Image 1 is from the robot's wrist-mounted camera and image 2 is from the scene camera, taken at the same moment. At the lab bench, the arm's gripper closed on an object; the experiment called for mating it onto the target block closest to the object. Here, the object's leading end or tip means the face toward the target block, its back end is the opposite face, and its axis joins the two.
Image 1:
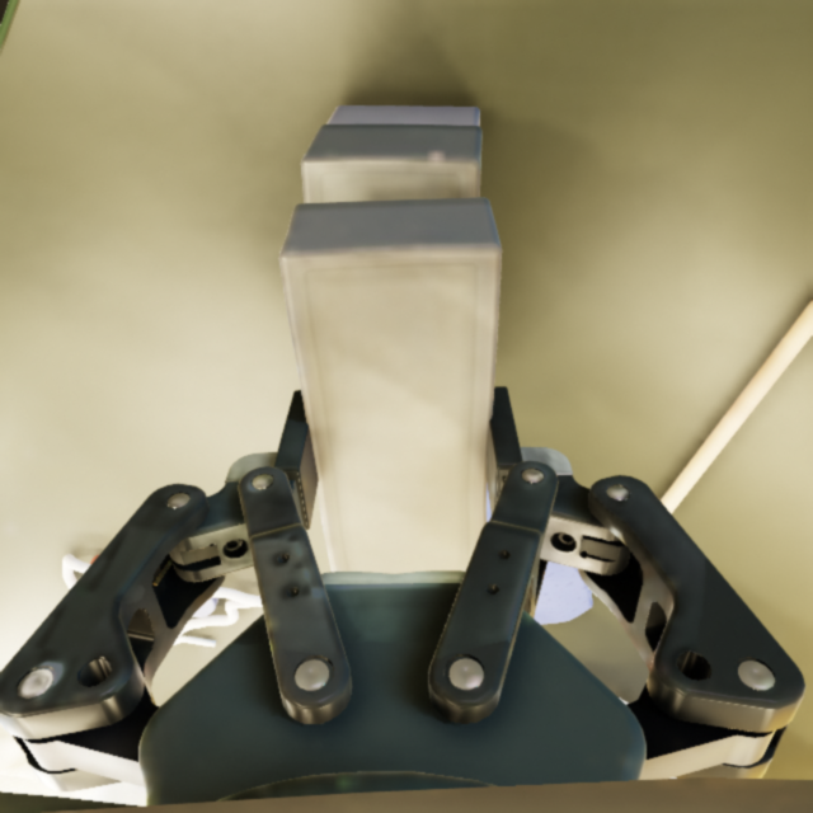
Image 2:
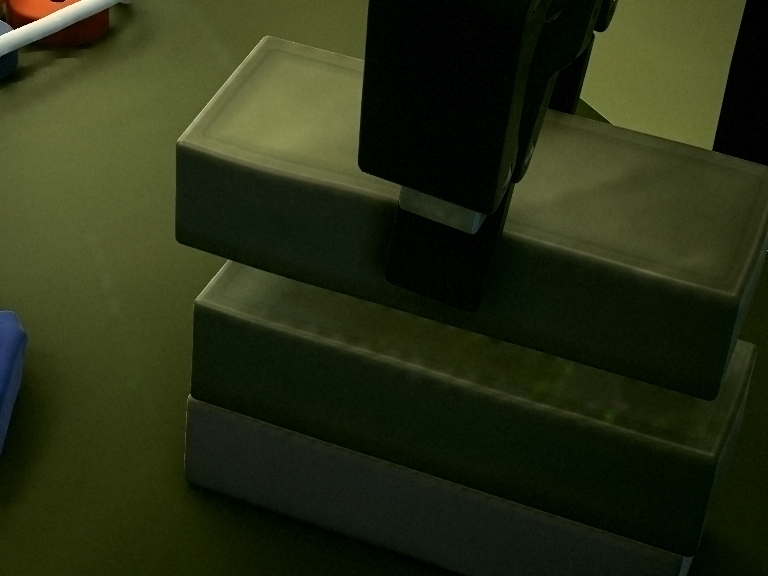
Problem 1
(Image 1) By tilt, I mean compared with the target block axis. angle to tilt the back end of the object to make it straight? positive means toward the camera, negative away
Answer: -2°
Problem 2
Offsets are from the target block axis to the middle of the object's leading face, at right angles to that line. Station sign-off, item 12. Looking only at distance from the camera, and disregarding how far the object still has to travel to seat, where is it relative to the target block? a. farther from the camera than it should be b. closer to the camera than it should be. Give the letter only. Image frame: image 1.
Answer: a
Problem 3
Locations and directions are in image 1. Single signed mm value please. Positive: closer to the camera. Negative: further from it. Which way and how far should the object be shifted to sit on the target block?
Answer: 2.7
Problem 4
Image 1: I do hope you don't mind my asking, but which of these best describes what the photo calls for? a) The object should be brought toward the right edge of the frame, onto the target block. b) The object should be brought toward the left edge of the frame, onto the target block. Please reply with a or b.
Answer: b
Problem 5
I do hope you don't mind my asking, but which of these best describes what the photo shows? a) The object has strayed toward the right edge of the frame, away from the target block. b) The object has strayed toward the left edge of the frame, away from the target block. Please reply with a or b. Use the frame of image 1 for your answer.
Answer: a
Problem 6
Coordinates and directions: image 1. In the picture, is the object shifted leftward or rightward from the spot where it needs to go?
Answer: It's shifted rightward.
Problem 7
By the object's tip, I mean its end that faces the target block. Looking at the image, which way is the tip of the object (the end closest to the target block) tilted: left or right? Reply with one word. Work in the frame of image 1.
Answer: left
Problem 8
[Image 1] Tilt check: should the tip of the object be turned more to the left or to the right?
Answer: right
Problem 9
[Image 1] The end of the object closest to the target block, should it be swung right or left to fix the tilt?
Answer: It should be swung right.
